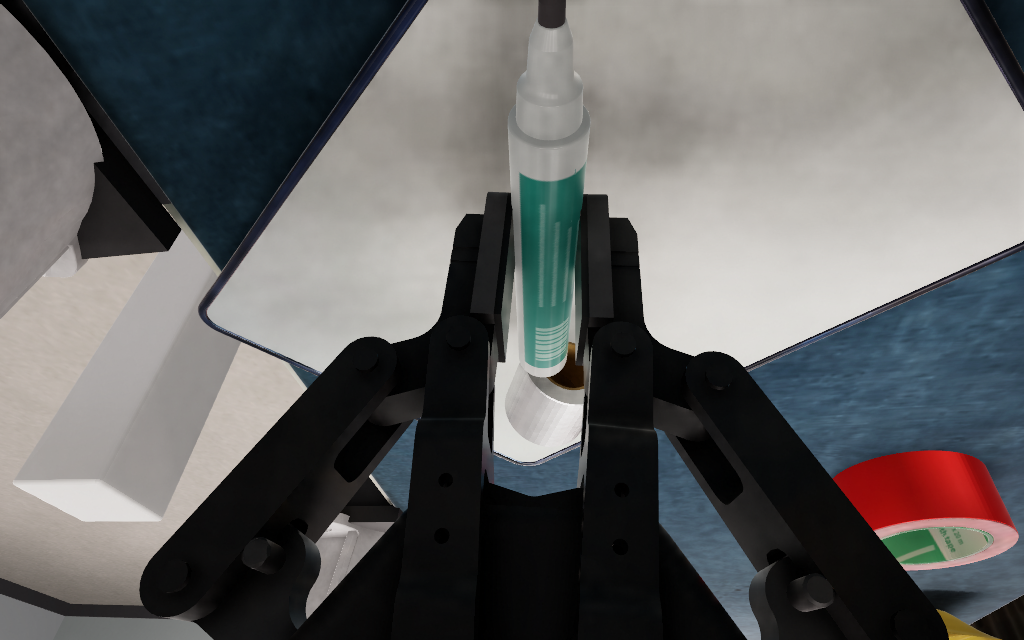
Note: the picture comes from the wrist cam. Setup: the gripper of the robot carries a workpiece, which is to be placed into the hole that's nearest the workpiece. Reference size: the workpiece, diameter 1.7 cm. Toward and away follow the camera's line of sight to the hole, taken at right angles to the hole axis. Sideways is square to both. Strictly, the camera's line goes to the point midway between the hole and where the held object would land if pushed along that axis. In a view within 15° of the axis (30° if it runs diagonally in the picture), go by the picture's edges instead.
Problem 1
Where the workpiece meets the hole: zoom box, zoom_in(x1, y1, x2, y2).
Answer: zoom_in(440, 240, 650, 450)
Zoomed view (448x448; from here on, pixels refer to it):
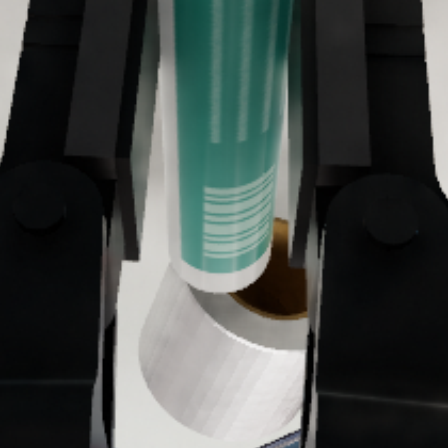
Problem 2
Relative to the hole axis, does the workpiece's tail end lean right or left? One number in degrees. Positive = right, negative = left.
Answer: -10
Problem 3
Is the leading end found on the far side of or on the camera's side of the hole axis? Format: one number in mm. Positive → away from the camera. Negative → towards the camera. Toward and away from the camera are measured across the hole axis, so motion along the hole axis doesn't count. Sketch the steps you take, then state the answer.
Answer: Leading end at [219, 247], hole at [274, 266]
Gap along the axis ≈ 7.1 mm
Pushed straight in, it lands at [208, 271]
Its miss has a component of 33.6 px towards the camera
Scale that way ≈ 4.6 px/mm
Offset = 33.6 / 4.6 = 7.3 mm
=> -7.3
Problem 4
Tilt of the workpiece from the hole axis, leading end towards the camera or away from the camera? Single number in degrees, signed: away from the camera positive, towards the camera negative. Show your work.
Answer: Leading end at [219, 247]
50 mm back along its center line: [224, 73]
If it were straight, that would be at [314, 39]
The difference has a component of 58.1 px towards the camera
At about 5.15 px/mm, that's 58.1 / 5.15 = 11.3 mm
Its tail end leans asin(11.3 / 50) = 13° that way, so its leading end points away from the camera
=> 13
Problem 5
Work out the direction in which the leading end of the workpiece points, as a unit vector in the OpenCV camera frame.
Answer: [0.03, 0.51, 0.86]
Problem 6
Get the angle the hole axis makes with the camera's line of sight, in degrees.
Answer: 39°
